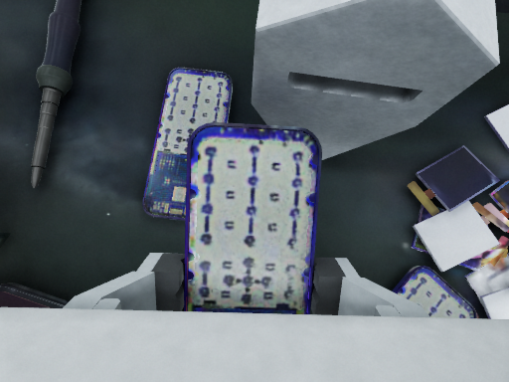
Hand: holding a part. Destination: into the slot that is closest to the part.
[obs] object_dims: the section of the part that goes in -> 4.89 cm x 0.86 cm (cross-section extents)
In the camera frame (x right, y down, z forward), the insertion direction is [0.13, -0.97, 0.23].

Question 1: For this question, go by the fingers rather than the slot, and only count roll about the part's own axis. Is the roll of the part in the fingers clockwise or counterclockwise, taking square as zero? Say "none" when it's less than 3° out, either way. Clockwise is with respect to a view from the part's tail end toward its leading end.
none

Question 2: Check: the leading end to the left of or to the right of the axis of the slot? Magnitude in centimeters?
left, 3.43 cm

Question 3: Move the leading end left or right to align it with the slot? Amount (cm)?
right, 3.43 cm

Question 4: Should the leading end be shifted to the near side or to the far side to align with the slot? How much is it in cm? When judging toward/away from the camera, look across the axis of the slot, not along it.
far side, 0.51 cm

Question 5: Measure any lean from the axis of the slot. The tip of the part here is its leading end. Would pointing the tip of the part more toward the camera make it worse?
Yes

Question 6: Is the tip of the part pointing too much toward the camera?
Yes
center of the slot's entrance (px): x=351, y=88
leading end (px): x=255, y=125
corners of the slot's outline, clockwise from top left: x=289, y=71, x=423, y=90, x=408, y=104, x=285, y=86
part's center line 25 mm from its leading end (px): x=252, y=192
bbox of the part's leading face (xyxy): [201, 121, 308, 128]
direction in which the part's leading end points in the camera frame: [0.05, -0.99, -0.12]

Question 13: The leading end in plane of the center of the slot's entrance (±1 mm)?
no
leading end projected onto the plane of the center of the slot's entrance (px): x=262, y=76
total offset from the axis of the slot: 3.47 cm
